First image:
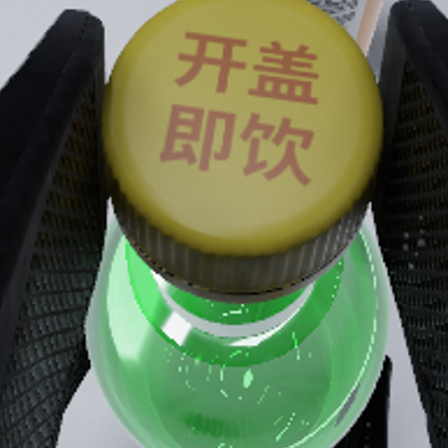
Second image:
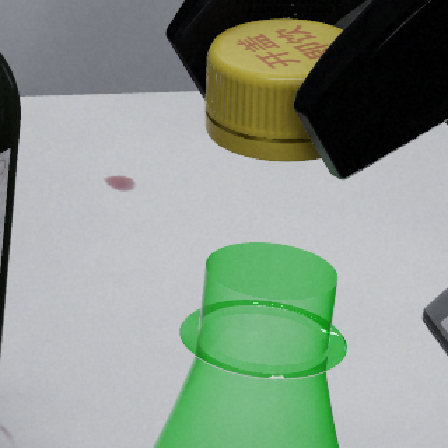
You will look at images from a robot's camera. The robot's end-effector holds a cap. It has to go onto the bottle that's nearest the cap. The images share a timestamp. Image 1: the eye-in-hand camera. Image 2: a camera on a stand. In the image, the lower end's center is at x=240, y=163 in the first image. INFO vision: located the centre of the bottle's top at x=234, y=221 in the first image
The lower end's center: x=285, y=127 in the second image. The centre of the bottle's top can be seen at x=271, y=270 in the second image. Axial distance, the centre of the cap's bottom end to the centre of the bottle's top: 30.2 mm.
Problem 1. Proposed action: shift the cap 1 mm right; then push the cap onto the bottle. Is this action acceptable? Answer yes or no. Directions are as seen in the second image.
No. Swing the cap's upper end 5 degrees right and 4 degrees farther from the camera, pivoting on its lower end. Then make that move, and slide it straight on.
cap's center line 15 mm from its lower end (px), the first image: x=242, y=110
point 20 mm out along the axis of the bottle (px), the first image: x=234, y=187
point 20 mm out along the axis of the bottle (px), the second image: x=283, y=176
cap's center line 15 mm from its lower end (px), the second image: x=286, y=55
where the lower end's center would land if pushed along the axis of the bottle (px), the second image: x=268, y=269
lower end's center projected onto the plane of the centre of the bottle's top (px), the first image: x=238, y=218
